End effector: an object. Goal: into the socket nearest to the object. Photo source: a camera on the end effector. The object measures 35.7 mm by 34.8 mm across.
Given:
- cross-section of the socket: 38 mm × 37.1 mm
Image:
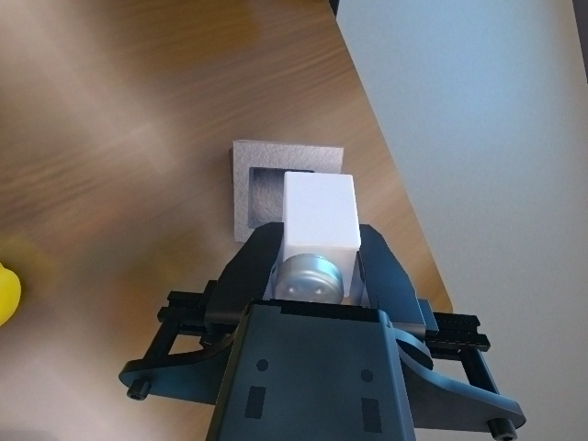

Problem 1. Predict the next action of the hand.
Swing the object's back end 18° toward the top of the picture, pivoting on its leading end. Move the object 20.3 mm to the left and 1.9 mm toward the bottom of the picture. Then guide it straight in.
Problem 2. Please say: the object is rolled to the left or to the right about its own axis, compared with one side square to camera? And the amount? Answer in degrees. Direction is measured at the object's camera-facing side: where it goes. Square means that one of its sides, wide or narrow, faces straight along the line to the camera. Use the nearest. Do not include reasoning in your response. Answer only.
right, 6°
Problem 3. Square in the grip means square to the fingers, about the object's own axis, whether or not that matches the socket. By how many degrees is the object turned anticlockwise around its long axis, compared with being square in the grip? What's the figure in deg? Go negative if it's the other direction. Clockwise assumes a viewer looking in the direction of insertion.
-2
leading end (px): (315, 200)
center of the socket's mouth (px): (279, 200)
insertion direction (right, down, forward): [0.05, -0.31, 0.95]
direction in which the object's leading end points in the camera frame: [0.05, -0.58, 0.81]
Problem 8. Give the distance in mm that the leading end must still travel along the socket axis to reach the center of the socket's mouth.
Can't tell exactly when looking along the axis: about 3 to 21 mm. A side view would help.
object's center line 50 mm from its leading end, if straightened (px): (317, 232)
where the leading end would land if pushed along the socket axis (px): (314, 197)
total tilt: 18°
